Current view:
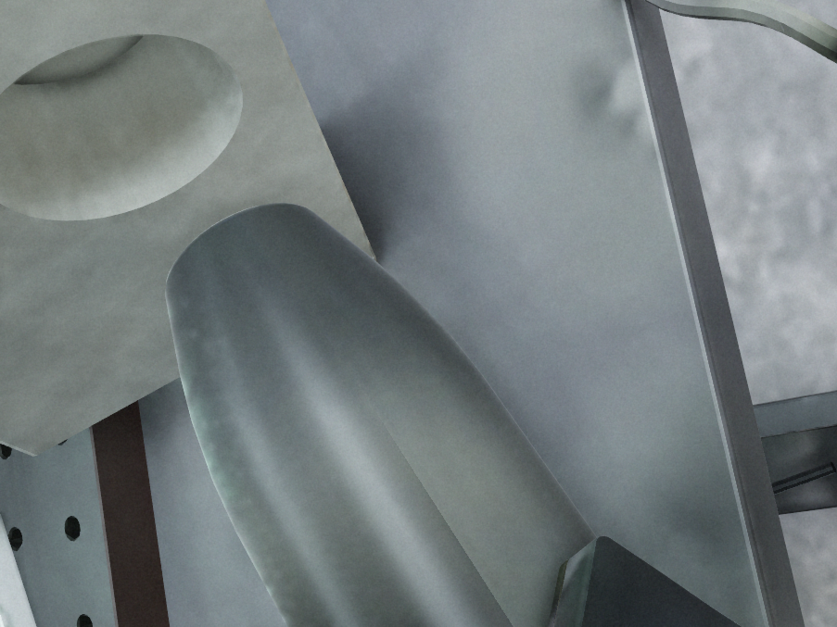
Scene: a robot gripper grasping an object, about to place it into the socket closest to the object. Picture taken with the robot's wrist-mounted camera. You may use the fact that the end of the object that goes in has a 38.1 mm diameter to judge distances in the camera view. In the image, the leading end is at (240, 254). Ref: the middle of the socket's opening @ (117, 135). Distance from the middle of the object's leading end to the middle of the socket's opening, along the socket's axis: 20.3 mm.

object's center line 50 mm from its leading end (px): (416, 536)
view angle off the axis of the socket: 52.2°
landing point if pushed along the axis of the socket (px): (188, 153)
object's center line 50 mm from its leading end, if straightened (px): (395, 551)
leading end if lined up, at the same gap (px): (170, 243)
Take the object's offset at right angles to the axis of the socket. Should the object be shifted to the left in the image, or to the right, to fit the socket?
It should be shifted to the left.
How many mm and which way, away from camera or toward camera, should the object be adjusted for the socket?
11 mm toward the camera.
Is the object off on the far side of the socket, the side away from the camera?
Yes
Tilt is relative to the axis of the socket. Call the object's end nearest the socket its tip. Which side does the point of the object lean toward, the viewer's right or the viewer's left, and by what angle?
The viewer's left, 3.7°
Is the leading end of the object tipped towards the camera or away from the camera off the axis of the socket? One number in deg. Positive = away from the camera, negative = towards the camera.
1.1
